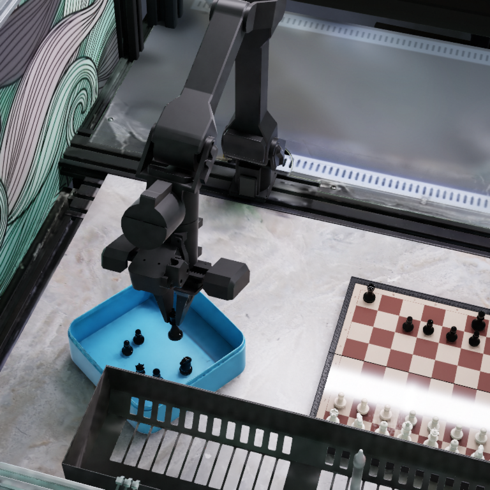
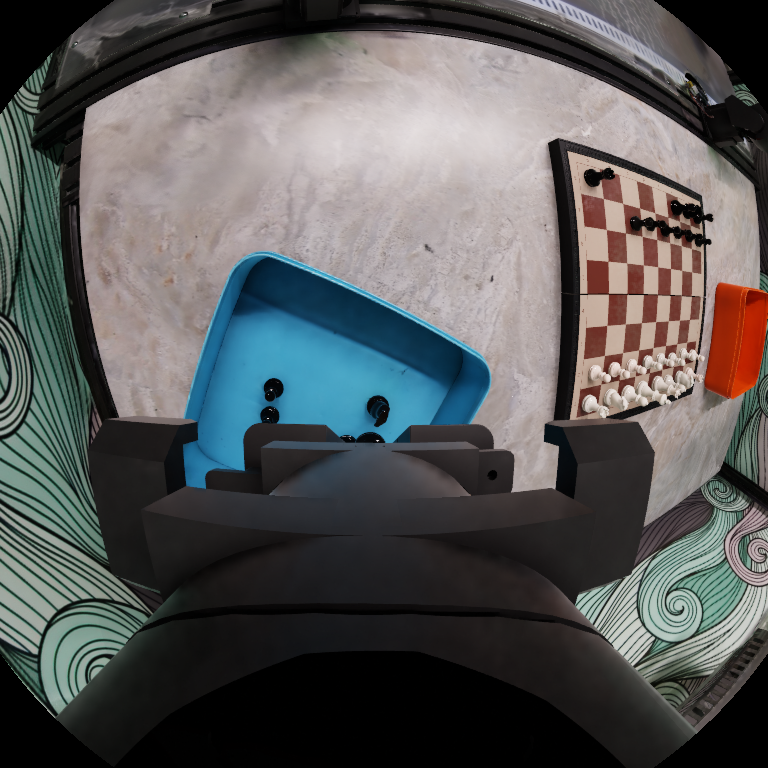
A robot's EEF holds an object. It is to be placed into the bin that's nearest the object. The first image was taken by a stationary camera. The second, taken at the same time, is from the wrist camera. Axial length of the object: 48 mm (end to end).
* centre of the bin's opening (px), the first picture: (156, 332)
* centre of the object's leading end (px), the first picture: (175, 336)
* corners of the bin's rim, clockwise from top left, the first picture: (62, 326), (168, 262), (250, 339), (142, 412)
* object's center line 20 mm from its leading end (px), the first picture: (174, 324)
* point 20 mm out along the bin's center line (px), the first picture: (155, 323)
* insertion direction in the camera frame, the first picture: [-0.02, 0.67, 0.74]
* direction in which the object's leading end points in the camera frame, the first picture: [0.03, 0.81, 0.59]
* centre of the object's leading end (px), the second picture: (370, 446)
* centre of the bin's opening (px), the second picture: (321, 437)
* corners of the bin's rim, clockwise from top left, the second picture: (244, 242), (501, 368), (381, 557), (171, 489)
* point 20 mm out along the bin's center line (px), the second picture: (320, 453)
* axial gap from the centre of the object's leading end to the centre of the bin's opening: 11.3 mm
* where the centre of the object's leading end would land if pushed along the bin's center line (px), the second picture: (368, 438)
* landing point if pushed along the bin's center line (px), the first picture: (175, 341)

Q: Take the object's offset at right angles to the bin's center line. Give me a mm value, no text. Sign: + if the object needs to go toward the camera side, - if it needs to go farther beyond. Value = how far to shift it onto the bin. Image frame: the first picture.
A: -16.2

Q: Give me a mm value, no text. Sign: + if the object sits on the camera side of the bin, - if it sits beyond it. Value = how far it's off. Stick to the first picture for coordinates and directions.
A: 16.2

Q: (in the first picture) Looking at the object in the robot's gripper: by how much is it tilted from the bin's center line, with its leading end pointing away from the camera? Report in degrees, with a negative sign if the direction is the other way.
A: -12

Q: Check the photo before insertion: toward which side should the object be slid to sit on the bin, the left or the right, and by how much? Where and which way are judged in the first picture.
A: The left, 25.3 mm

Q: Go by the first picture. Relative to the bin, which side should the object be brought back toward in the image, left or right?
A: Left

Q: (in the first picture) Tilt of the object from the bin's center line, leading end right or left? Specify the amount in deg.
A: 2° right
